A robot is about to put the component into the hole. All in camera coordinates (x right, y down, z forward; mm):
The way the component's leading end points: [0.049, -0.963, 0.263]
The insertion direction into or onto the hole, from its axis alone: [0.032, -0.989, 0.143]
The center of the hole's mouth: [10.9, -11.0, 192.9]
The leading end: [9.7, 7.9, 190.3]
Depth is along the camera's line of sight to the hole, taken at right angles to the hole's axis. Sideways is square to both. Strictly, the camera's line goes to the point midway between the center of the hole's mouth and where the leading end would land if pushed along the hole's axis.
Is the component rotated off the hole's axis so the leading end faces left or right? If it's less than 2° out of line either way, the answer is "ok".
ok
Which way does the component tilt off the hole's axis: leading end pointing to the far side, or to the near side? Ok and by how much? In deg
Far side, 7°
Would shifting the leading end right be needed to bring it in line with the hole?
Yes
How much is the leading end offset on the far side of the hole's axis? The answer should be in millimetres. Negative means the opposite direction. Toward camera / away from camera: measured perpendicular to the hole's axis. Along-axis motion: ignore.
0.1
